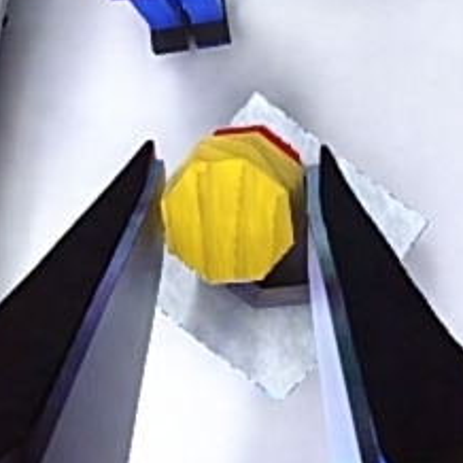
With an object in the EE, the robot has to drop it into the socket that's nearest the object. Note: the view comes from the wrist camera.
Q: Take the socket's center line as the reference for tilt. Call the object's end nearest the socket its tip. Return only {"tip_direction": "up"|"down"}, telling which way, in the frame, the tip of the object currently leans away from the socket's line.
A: {"tip_direction": "up"}
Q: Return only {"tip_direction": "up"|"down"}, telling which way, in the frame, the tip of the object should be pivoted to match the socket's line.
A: {"tip_direction": "down"}
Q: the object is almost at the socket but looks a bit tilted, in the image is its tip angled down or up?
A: its tip is angled up.
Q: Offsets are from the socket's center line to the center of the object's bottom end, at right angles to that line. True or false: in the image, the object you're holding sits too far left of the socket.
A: True
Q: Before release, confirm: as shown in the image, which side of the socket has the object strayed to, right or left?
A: Left
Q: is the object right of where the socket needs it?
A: no
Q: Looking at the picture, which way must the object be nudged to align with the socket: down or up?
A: Down
